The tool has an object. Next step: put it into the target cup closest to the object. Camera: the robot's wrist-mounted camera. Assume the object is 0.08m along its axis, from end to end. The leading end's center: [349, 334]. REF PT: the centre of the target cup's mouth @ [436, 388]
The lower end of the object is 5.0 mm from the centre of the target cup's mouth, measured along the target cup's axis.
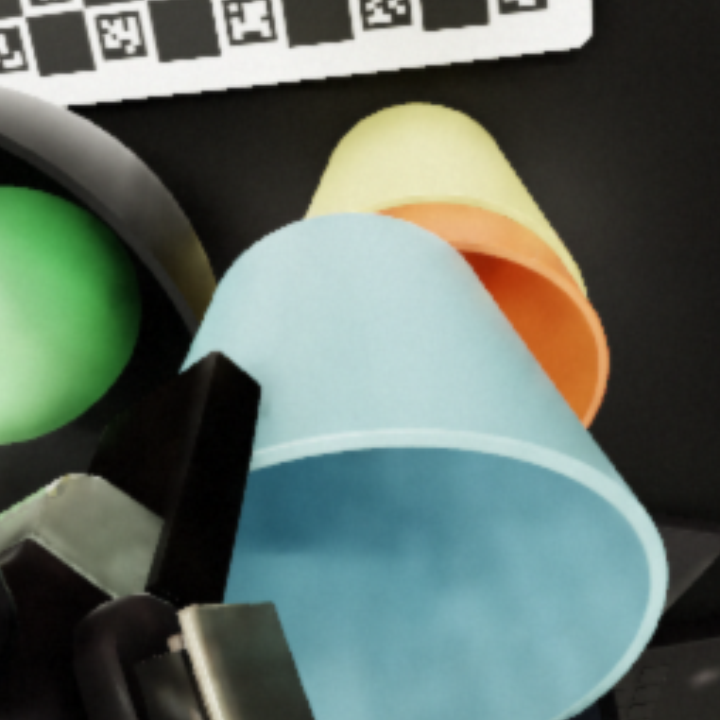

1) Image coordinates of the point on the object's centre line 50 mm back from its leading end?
[365, 500]

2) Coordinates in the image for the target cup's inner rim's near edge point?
[437, 250]

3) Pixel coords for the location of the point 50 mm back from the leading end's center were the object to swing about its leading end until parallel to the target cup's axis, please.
[340, 515]

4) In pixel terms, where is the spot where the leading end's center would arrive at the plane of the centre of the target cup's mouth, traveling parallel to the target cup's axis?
[349, 320]

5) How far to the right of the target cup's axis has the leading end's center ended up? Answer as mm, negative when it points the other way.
-18

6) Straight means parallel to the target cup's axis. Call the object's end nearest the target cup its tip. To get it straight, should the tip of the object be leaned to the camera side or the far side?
Lean it 4° to the camera side.

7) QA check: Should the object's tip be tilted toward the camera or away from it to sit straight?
The tip should be tilted 4° toward the camera.

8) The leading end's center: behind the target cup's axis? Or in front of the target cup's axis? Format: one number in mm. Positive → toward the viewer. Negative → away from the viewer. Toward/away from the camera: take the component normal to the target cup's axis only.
+20

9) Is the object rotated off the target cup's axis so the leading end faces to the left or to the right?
left

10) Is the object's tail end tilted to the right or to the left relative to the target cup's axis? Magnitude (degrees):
right, 5 deg
